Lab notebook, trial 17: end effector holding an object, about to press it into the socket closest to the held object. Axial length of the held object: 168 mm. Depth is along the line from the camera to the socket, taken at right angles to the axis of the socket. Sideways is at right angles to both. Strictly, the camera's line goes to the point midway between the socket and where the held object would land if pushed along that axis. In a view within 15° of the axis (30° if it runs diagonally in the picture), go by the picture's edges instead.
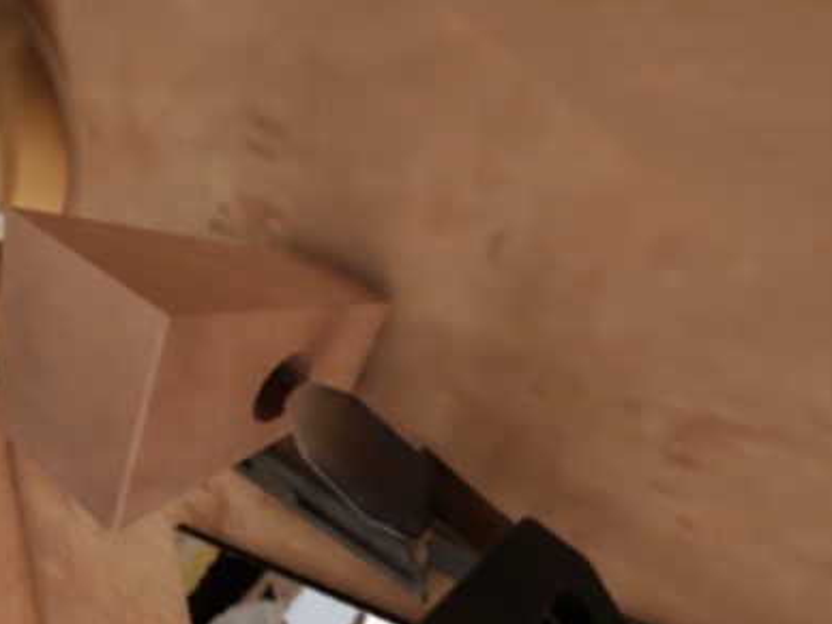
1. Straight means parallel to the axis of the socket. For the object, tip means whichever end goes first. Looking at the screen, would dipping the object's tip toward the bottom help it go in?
Yes

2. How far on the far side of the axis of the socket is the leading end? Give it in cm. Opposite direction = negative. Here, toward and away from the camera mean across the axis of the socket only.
0.17
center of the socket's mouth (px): (285, 387)
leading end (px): (298, 395)
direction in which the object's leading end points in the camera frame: [-0.76, -0.59, 0.27]
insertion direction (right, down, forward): [-0.84, -0.49, 0.23]
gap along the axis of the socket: 0.33 cm
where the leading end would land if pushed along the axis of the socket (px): (288, 388)
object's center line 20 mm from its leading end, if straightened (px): (367, 441)
